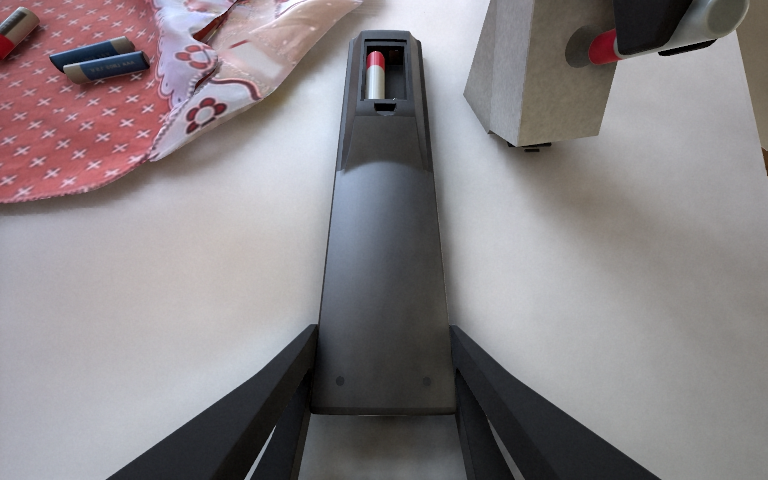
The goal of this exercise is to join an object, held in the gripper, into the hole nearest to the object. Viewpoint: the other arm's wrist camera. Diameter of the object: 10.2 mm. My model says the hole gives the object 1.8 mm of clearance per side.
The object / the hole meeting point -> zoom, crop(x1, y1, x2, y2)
crop(520, 0, 630, 110)
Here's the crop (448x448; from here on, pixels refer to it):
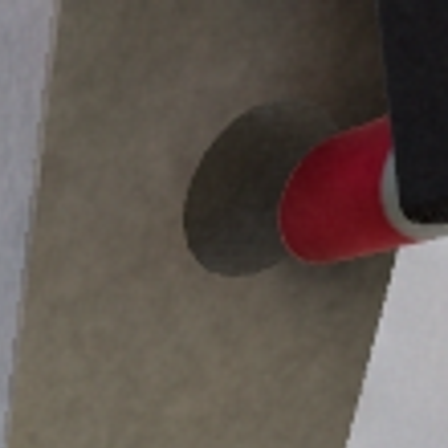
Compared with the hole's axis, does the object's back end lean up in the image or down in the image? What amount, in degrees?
8° up
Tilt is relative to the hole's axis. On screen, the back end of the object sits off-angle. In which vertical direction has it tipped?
Up
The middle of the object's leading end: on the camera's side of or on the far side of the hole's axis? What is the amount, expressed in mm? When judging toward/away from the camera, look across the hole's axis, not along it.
6.0 mm to the far side
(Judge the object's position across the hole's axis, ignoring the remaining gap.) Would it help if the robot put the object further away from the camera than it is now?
No
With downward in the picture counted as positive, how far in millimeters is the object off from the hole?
+1.2 mm
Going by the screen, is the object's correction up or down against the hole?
The correction is up on the screen.
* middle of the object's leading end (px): (324, 202)
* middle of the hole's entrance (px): (261, 190)
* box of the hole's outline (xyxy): [183, 96, 341, 277]
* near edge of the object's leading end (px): (269, 205)
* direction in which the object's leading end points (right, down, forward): [0.01, -0.41, 0.91]
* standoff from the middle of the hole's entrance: 0.4 mm
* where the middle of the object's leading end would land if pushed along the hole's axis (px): (321, 202)
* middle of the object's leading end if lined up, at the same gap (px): (263, 189)
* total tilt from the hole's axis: 8°
